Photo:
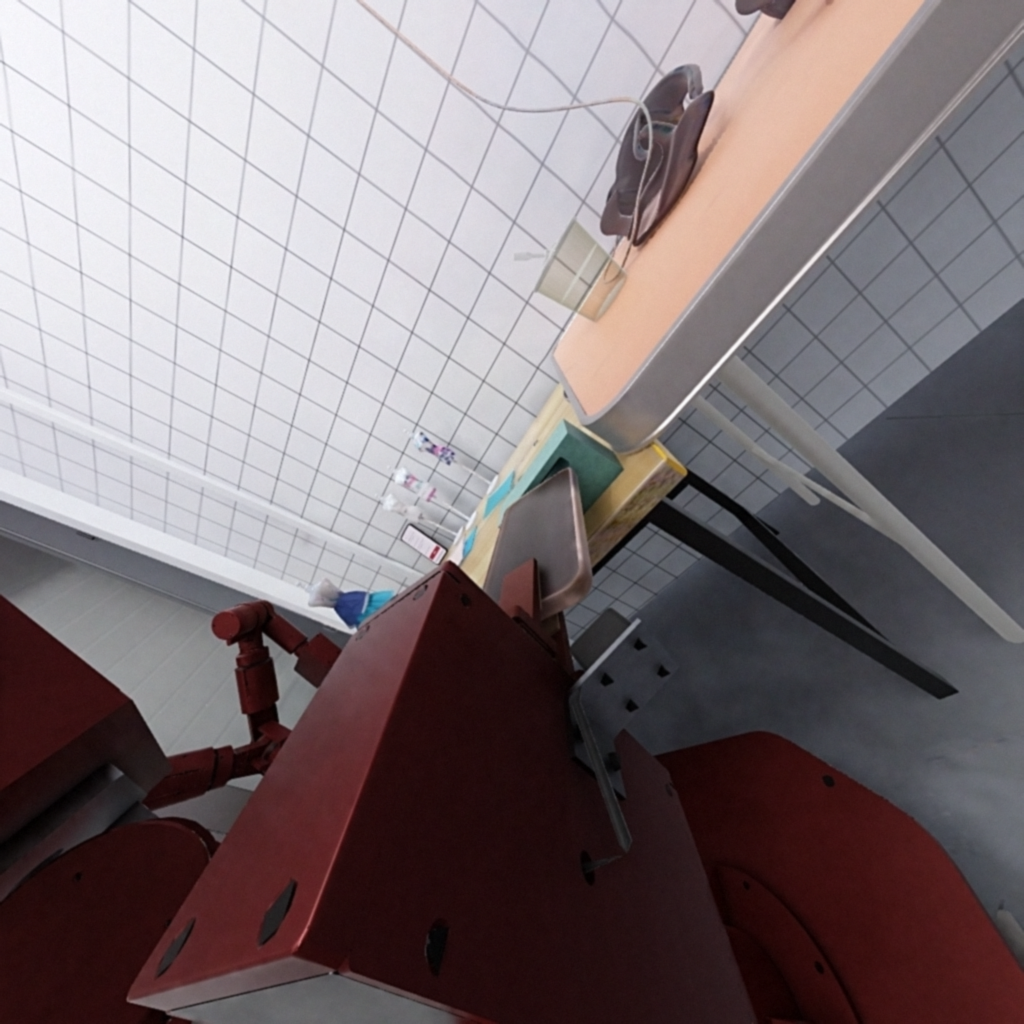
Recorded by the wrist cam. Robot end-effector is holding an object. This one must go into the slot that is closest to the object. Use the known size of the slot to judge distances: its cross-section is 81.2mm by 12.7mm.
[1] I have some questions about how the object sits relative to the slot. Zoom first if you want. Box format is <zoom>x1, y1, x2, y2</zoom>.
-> <zoom>390, 400, 590, 600</zoom>
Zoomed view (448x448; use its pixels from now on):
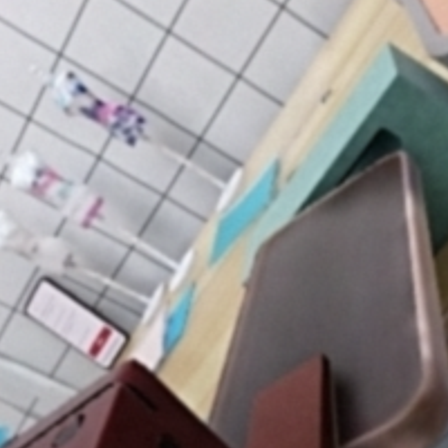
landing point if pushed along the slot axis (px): (334, 200)
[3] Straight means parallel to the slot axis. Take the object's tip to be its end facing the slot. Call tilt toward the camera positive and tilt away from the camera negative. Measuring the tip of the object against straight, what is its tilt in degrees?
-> -4°
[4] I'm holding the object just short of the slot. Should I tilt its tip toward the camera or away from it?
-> Toward the camera.
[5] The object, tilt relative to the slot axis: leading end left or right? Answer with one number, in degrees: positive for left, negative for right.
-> -4
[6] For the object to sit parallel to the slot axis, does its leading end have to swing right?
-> no
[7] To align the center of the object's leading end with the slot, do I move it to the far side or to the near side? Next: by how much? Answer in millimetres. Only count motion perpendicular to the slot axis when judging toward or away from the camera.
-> 3.2 mm to the far side
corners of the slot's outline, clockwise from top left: (381, 126), (406, 141), (300, 277), (276, 264)
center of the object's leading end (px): (335, 202)
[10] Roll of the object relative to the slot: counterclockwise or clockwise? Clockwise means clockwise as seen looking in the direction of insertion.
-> clockwise
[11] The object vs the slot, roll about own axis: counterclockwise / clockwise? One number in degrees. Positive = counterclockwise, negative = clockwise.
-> -19
